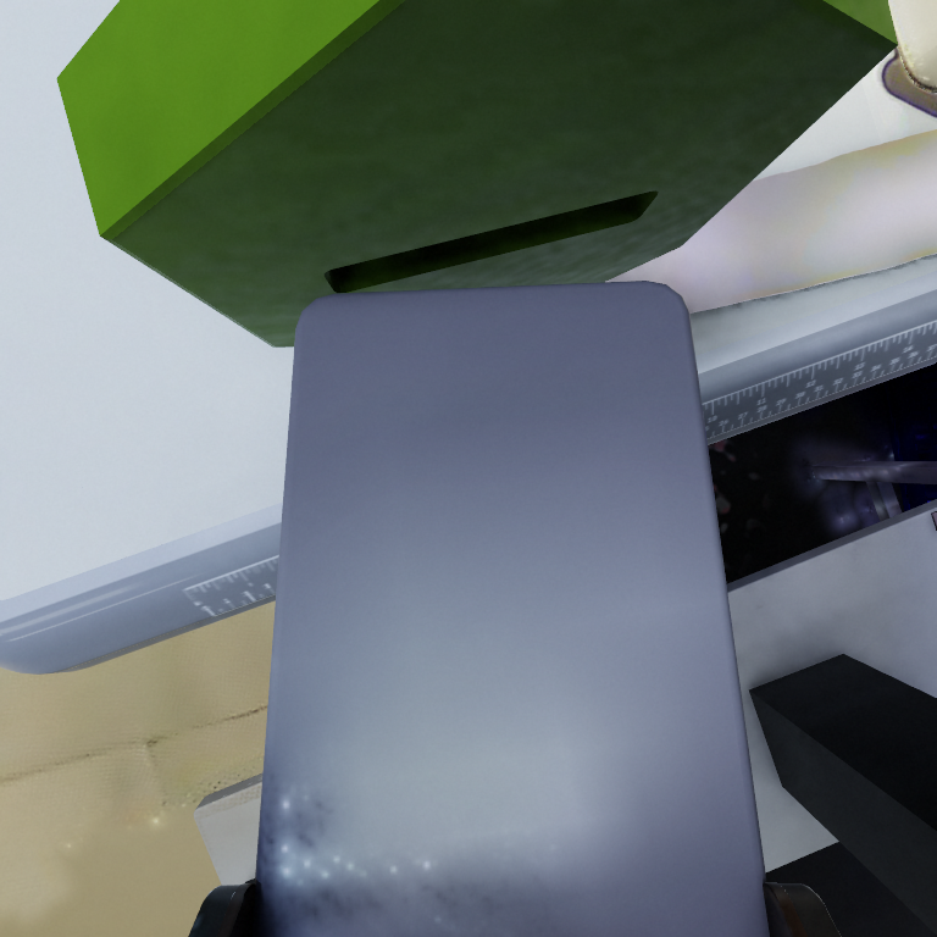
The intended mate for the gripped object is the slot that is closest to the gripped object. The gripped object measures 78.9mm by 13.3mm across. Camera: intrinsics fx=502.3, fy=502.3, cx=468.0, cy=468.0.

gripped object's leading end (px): (488, 300)
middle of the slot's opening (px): (490, 244)
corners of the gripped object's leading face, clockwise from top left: (312, 289), (669, 274), (650, 309), (331, 322)
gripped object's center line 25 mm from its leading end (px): (491, 411)
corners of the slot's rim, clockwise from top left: (321, 272), (662, 188), (637, 220), (336, 294)
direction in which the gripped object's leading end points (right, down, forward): [-0.02, -0.97, 0.24]
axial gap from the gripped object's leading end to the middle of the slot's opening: 18 mm
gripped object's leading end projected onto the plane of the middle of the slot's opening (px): (467, 217)

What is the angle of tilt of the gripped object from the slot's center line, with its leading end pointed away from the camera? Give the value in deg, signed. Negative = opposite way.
17

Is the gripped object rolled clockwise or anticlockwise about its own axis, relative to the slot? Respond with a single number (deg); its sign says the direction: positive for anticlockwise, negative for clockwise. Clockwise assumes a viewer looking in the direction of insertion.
3

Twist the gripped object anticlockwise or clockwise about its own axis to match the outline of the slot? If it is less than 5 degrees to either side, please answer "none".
none

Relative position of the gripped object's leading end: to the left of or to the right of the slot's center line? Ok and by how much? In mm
4 mm left

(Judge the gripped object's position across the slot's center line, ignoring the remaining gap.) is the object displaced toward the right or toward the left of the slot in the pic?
toward the left

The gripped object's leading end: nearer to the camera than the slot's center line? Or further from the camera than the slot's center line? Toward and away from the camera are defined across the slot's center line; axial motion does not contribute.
nearer

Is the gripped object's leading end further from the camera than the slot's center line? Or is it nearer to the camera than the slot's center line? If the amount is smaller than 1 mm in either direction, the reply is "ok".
nearer
